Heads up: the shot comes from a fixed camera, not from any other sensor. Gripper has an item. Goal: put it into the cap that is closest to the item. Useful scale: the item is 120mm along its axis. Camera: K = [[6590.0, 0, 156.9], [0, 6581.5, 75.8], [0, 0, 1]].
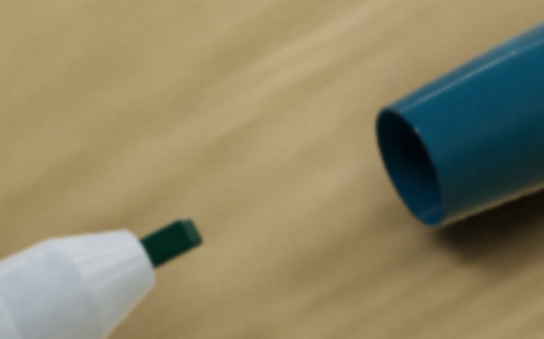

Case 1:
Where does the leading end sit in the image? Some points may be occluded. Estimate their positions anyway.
[200, 227]
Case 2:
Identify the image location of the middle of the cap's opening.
[409, 167]
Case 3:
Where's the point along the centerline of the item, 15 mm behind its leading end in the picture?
[75, 291]
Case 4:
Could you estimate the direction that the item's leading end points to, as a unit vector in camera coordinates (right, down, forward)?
[0.85, -0.43, 0.29]
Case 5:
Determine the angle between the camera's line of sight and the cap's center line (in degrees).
69°
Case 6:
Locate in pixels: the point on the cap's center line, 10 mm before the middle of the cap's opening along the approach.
[328, 205]
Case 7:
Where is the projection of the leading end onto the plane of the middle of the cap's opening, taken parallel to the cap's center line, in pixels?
[405, 133]
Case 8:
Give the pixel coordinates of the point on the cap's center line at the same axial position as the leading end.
[205, 261]
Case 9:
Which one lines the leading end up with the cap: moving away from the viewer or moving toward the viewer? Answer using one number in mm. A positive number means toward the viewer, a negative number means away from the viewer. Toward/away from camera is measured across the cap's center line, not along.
-3
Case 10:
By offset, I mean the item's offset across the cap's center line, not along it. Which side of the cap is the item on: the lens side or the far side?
the lens side
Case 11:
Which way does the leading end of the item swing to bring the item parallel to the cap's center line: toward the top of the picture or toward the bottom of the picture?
Down
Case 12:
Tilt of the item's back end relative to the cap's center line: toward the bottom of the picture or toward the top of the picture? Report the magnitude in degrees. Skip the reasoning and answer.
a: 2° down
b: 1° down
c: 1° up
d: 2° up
a
